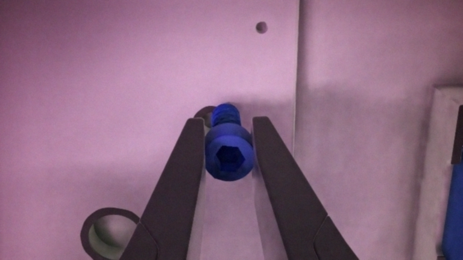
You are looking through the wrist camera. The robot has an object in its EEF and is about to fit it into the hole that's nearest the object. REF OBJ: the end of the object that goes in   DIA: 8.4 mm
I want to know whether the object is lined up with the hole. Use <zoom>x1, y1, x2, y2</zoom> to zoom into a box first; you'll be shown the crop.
<zoom>150, 60, 270, 180</zoom>
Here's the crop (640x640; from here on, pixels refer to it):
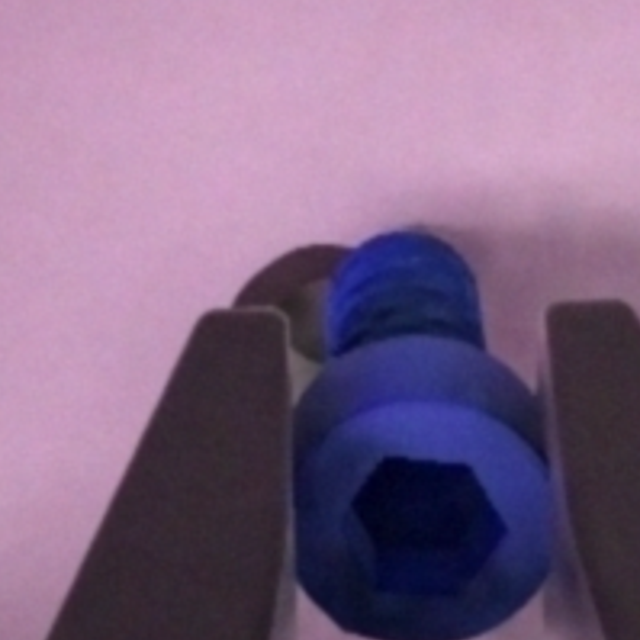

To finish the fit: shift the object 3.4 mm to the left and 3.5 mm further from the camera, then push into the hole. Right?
Not yet. Tilt the object's tail end 3° nearer to the camera, pivoting on its leading end. Then make that move, and slide it straight in.
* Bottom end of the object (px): (402,297)
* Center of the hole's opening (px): (340,352)
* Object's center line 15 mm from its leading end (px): (405,409)
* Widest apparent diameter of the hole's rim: 159 px
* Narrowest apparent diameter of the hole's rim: 149 px
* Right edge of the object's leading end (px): (478,296)
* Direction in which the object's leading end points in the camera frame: [-0.02, -0.40, 0.92]
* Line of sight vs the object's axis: 22°
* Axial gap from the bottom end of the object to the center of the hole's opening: 1.0 mm
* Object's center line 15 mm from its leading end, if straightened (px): (406,394)
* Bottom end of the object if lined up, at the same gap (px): (340,359)
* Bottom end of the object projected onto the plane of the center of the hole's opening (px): (401,291)
